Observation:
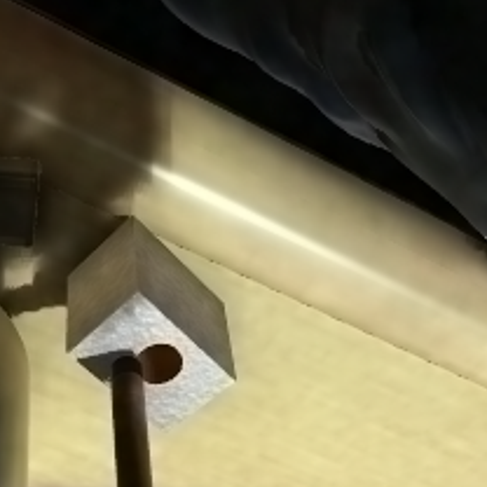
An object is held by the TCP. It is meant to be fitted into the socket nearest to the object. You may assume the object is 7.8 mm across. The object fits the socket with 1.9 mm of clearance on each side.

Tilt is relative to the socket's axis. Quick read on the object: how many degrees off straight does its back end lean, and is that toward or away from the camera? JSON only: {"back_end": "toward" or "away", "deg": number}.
{"back_end": "away", "deg": 4}
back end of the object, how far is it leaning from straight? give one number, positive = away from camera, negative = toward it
+4°
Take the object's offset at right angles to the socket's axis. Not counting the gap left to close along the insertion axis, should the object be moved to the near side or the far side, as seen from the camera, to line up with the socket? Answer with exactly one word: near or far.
far
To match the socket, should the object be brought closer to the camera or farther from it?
Farther
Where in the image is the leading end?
[125, 366]
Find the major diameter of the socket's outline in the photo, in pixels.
49 px
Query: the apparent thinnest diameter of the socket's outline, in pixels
40 px
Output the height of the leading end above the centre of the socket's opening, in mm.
2.0 mm
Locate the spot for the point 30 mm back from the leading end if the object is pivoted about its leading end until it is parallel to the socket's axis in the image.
[129, 445]
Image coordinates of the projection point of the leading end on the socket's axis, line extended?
[159, 369]
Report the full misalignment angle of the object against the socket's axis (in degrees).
5°
